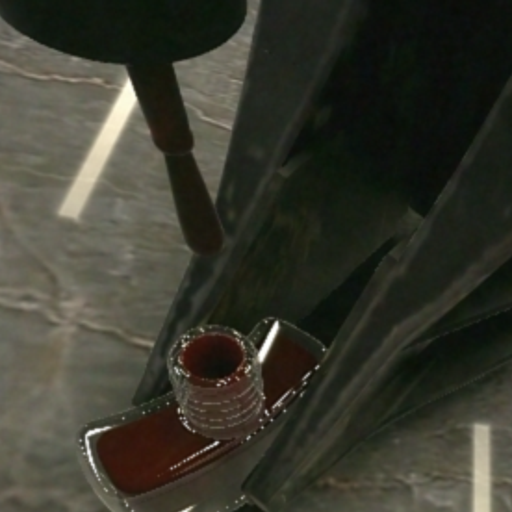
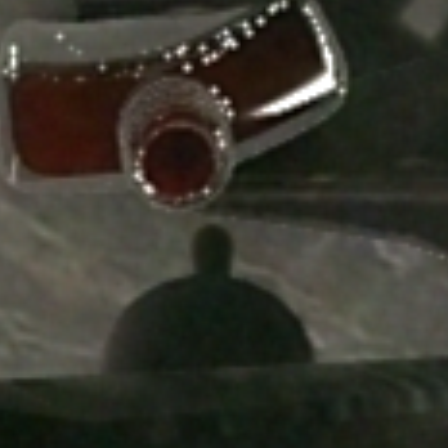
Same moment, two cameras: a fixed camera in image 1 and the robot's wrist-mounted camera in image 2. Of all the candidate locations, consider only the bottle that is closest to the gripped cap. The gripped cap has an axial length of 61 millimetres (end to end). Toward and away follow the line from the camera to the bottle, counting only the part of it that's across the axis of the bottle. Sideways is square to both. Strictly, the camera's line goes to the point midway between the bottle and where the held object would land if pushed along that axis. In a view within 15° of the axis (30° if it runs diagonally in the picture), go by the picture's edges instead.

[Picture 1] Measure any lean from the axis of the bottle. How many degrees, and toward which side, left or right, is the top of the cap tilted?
5 degrees, left
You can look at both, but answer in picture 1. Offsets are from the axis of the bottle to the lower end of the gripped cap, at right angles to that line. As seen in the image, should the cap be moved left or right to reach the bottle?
Left
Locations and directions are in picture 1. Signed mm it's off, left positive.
-2 mm
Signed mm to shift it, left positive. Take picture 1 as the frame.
2 mm
